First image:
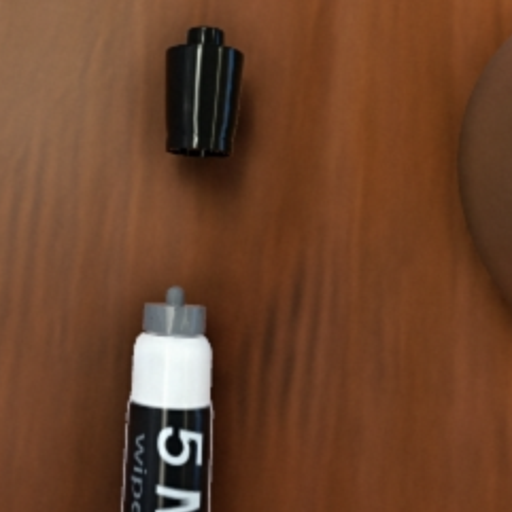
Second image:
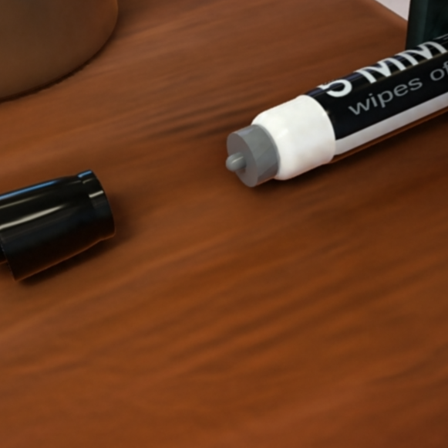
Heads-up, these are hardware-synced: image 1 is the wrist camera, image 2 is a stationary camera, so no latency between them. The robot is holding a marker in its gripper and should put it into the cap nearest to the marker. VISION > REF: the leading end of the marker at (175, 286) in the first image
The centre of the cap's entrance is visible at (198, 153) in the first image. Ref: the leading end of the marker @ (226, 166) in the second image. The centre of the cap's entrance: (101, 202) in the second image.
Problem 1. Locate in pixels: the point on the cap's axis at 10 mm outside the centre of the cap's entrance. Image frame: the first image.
(196, 198)
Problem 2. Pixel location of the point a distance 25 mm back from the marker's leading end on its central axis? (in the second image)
(319, 126)
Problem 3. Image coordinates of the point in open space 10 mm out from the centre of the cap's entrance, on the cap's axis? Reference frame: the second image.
(143, 186)
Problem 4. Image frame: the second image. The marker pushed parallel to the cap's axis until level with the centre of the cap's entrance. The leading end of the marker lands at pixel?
(107, 211)
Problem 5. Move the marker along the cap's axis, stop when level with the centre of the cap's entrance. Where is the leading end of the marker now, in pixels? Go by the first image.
(184, 152)
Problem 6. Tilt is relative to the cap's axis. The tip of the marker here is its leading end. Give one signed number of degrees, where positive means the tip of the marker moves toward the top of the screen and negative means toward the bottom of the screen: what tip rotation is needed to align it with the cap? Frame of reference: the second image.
2.3
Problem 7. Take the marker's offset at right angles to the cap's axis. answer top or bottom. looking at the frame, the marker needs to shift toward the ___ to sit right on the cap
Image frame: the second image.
top
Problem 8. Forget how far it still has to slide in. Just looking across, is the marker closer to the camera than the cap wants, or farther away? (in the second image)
closer
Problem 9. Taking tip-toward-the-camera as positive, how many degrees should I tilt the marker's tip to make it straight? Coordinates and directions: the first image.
2.2 degrees
